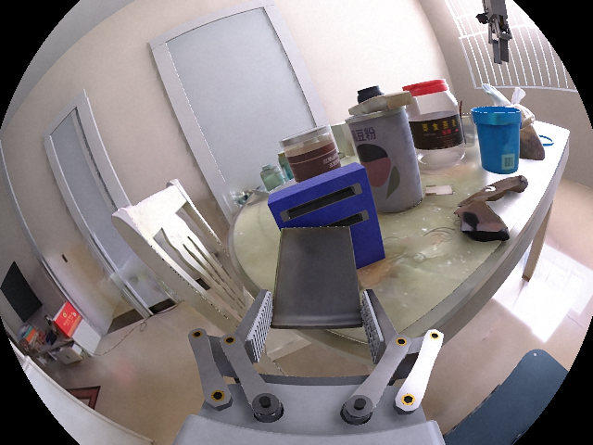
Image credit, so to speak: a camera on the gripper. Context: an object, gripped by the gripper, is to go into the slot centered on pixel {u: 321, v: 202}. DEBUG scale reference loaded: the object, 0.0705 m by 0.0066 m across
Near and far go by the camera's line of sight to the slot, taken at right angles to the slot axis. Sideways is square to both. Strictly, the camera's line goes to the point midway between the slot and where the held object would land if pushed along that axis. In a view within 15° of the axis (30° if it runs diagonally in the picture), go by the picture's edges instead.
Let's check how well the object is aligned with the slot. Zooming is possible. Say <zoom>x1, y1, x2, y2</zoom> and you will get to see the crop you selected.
<zoom>220, 150, 420, 350</zoom>
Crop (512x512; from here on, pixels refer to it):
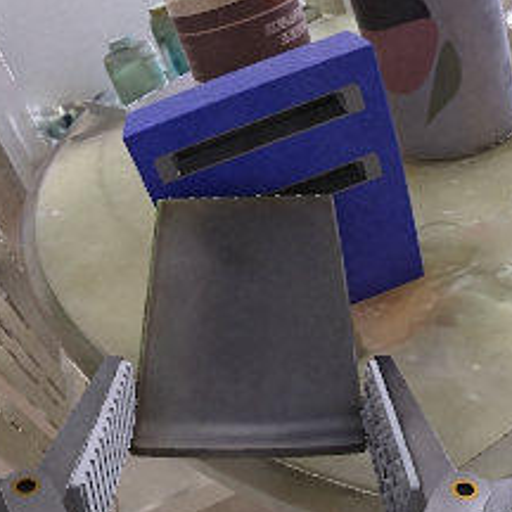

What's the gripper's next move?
Tilt the object's rear end 12 degrees right and 17 degrees toward the camera, pivoting on its leading end. Turn it 16 degrees counterclockwise, as seen from its rear end. Shift the object 15.2 mm right and 21.5 mm toward the camera. Then slide it straight in.

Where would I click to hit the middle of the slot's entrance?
(260, 133)

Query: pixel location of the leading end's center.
(245, 200)

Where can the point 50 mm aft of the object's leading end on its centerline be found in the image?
(247, 306)

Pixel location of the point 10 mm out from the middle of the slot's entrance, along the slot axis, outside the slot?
(264, 142)

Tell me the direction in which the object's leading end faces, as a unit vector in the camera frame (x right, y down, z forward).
[0.04, -0.71, 0.70]

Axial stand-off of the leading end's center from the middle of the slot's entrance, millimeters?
Unclear at this size: roughly 0 to 20 mm. A closer look would settle it.

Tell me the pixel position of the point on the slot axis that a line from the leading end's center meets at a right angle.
(263, 140)

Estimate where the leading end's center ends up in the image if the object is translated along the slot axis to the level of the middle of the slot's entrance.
(242, 191)
